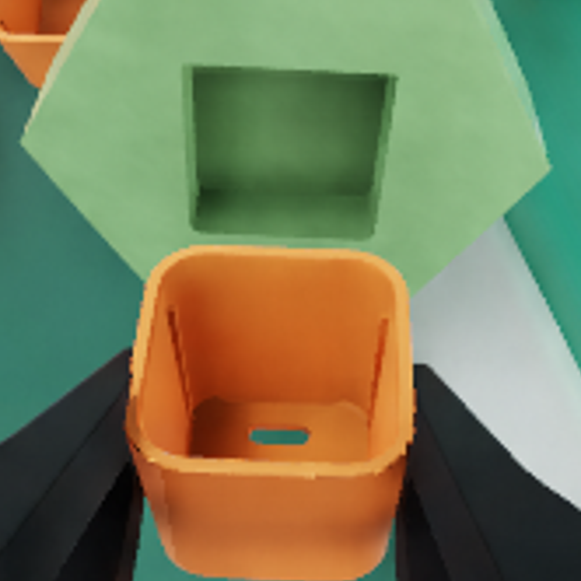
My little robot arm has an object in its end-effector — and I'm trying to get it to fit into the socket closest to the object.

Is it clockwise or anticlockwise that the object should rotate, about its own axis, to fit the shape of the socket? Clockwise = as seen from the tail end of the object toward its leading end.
clockwise
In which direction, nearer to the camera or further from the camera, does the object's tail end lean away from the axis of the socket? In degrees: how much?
further, 1.5°
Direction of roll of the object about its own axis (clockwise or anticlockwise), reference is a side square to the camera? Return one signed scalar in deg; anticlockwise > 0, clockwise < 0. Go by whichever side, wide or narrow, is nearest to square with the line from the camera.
+2.6
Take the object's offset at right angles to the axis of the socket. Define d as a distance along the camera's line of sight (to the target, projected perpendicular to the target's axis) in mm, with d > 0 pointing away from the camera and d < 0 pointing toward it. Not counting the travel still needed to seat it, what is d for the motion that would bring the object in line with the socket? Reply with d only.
-1.8
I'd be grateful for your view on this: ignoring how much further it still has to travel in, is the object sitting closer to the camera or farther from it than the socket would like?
farther
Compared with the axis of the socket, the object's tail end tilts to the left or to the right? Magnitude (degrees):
left, 0.9°
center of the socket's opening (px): [285, 159]
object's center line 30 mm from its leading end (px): [269, 522]
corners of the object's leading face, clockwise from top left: [177, 240], [383, 248], [366, 397], [198, 390]
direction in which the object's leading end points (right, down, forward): [0.01, -0.64, 0.77]
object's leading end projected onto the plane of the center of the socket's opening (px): [287, 168]
